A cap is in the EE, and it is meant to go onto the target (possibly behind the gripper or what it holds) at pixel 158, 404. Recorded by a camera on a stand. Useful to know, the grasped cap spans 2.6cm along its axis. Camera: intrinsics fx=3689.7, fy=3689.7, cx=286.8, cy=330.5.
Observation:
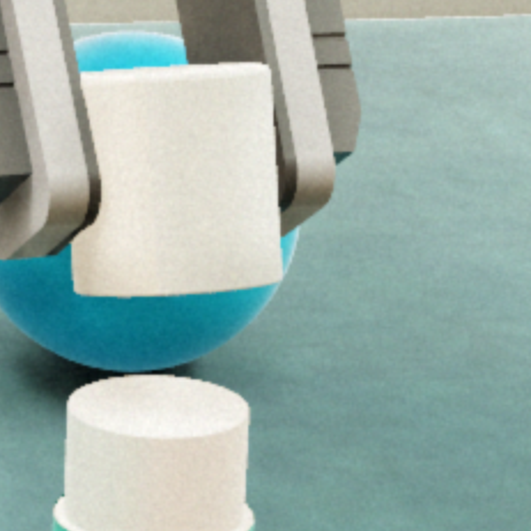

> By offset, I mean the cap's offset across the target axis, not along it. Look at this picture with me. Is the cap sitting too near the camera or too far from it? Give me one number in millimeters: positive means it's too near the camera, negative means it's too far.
-3 mm

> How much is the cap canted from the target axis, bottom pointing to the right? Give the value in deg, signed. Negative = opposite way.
+6

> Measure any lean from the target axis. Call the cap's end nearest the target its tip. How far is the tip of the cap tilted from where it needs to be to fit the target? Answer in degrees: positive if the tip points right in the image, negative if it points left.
+6°

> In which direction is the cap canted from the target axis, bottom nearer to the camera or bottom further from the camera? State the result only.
nearer

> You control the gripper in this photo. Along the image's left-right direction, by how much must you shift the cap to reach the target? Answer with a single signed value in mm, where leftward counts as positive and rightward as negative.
+2 mm

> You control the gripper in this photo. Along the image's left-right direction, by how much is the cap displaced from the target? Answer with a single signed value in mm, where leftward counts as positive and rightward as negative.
-2 mm

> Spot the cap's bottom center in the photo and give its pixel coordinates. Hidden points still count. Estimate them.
[178, 285]

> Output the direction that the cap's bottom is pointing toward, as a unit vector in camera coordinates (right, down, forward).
[0.06, 0.99, 0.10]

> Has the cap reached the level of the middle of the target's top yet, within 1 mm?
no

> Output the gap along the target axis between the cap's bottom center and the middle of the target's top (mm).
14 mm

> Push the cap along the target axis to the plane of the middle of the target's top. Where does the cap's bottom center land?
[172, 396]

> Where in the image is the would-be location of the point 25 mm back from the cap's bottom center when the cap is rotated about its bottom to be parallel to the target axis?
[188, 84]
